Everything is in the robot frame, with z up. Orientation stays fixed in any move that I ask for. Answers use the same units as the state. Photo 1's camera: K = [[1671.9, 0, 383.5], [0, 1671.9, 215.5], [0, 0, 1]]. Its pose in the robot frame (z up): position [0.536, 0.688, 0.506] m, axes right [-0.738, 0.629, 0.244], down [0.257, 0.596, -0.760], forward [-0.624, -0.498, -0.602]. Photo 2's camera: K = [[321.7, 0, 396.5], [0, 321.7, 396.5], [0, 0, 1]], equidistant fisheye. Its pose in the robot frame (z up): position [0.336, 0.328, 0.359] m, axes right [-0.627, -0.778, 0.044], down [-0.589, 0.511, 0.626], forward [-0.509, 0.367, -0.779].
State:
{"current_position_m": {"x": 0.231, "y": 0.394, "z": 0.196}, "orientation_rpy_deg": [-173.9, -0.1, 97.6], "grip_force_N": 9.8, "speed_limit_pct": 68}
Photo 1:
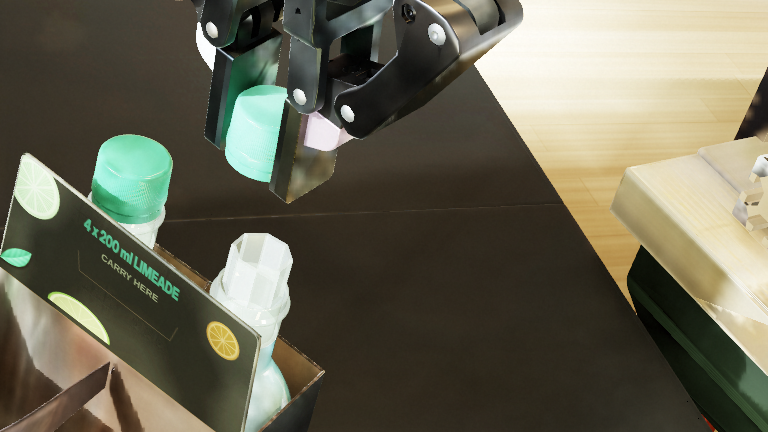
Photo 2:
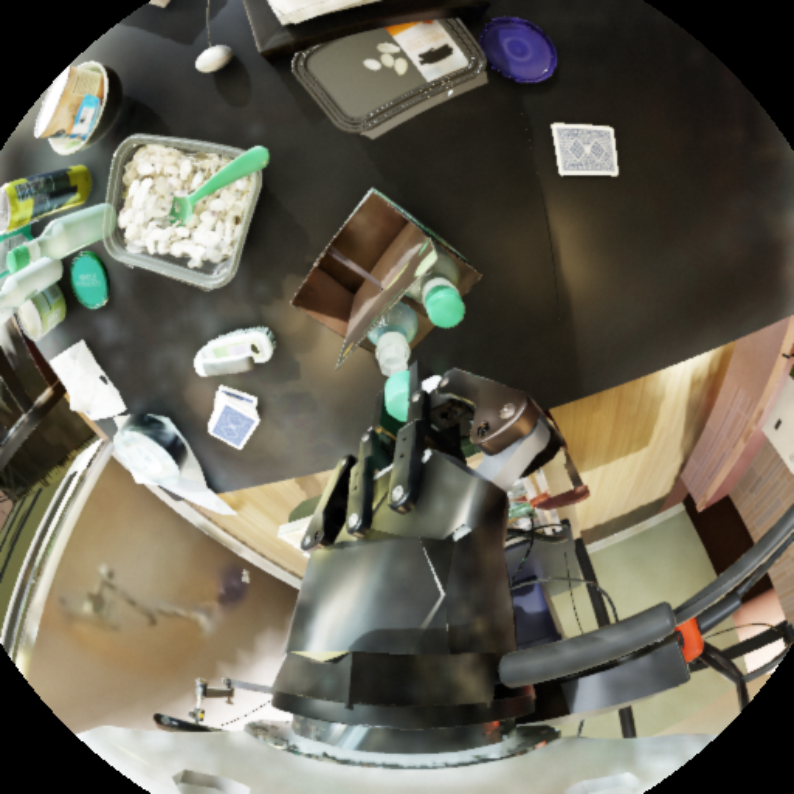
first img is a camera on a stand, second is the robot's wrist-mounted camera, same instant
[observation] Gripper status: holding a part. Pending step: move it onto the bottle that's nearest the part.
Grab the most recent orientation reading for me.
[-173.9, -0.1, 97.6]
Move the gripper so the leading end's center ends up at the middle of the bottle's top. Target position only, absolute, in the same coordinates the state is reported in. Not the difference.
{"x": 0.230, "y": 0.403, "z": 0.163}
